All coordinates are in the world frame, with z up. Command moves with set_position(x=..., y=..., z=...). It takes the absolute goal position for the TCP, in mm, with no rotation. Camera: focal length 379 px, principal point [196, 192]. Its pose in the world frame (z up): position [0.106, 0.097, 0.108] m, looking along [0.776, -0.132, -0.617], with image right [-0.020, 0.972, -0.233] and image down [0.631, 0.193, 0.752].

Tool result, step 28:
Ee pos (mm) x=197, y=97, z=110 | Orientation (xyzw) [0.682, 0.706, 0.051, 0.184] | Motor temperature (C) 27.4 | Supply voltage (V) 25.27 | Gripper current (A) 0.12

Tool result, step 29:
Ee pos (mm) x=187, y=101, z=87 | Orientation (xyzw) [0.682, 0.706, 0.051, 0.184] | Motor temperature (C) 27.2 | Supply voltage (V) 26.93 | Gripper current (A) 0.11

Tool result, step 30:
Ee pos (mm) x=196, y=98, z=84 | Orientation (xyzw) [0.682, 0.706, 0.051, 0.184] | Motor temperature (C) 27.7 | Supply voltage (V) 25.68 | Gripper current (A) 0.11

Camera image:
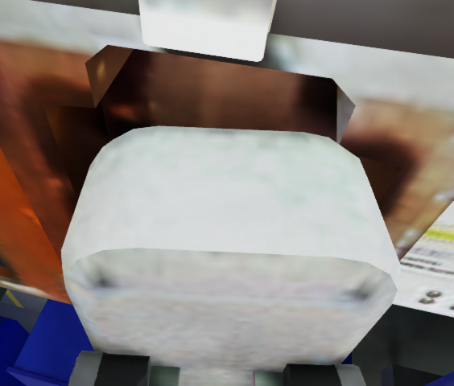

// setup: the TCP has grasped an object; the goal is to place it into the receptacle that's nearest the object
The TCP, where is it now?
x=196, y=98, z=84
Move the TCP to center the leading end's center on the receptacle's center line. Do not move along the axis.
set_position(x=197, y=91, z=84)
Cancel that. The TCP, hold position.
set_position(x=196, y=98, z=84)
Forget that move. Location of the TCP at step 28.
x=197, y=97, z=110
